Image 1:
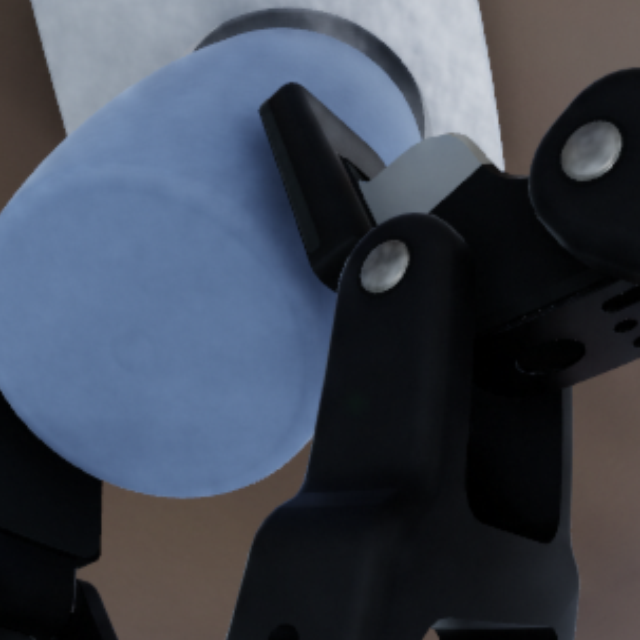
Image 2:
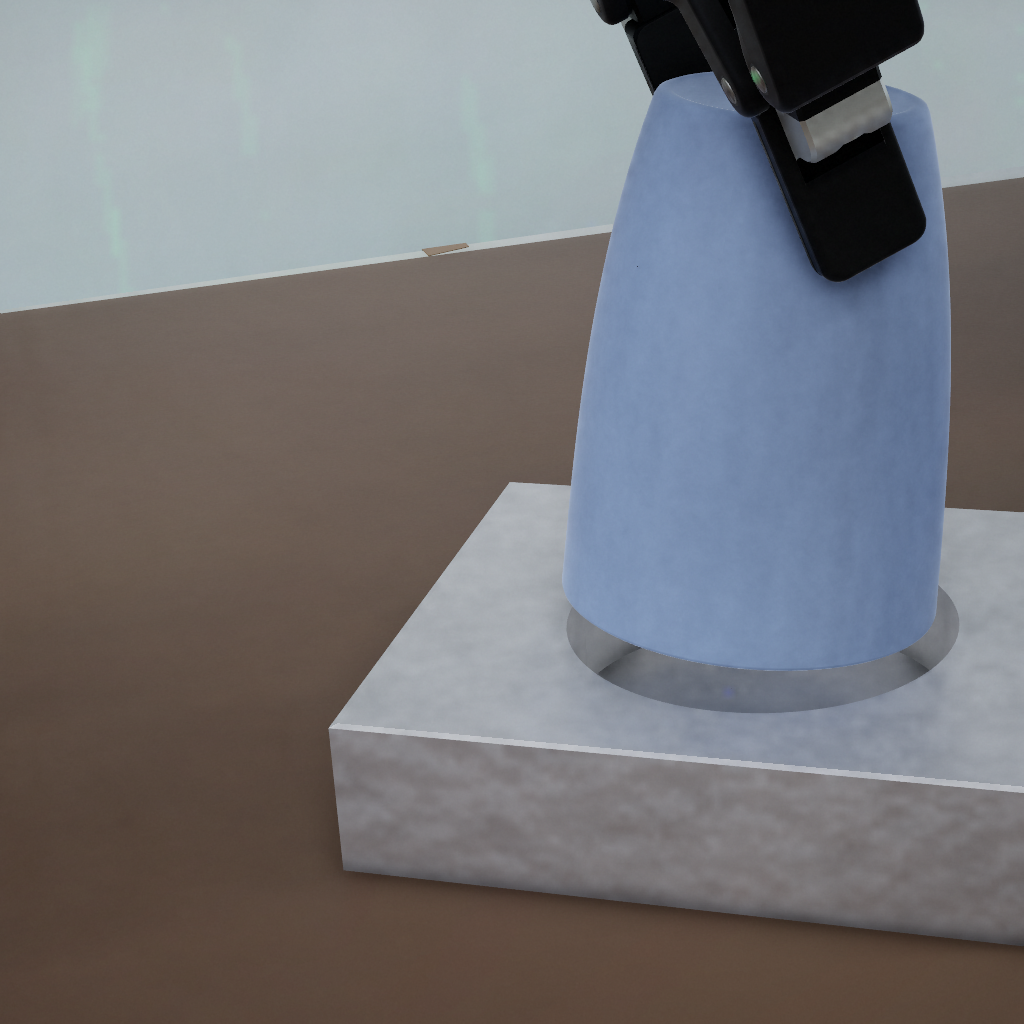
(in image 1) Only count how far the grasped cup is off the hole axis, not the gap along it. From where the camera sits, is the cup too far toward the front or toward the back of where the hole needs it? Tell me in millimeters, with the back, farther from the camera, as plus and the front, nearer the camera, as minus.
+4 mm
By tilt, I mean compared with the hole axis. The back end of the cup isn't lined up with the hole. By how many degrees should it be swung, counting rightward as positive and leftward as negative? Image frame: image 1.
+6°
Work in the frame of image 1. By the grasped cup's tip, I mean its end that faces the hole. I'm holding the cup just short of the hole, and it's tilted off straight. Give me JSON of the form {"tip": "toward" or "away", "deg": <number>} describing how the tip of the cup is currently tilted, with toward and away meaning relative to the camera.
{"tip": "away", "deg": 2}
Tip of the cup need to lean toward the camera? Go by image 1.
Yes
